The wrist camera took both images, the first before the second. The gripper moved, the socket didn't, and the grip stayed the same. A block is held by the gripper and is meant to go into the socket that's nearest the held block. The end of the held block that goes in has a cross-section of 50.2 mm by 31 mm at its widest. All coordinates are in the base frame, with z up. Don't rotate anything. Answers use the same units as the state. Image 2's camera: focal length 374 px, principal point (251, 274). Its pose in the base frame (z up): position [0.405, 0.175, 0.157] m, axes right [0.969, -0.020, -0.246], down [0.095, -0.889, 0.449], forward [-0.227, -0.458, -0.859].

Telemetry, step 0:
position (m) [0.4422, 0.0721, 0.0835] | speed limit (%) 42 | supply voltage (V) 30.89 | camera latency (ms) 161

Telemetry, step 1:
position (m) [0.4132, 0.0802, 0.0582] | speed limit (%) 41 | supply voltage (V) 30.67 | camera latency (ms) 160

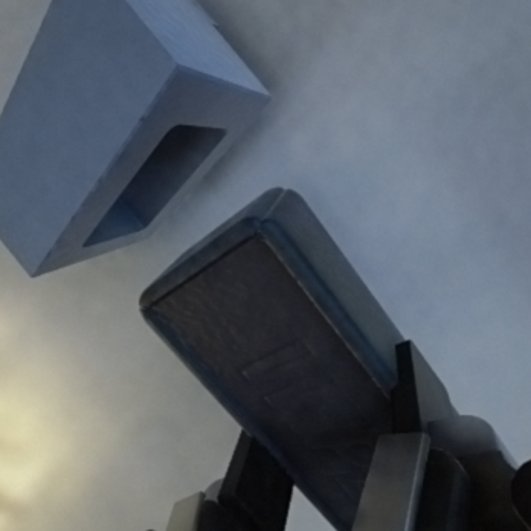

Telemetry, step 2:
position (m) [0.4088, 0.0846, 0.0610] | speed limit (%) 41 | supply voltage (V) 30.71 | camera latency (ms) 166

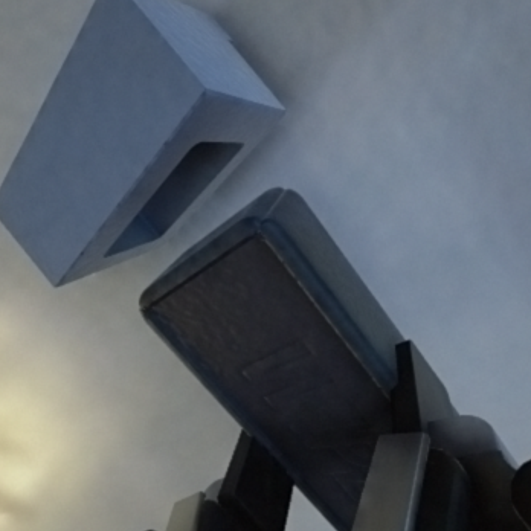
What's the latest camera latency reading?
166 ms
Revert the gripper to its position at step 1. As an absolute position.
[0.4132, 0.0802, 0.0582]
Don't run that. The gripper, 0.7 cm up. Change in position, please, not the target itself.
[0.0000, 0.0000, 0.0070]
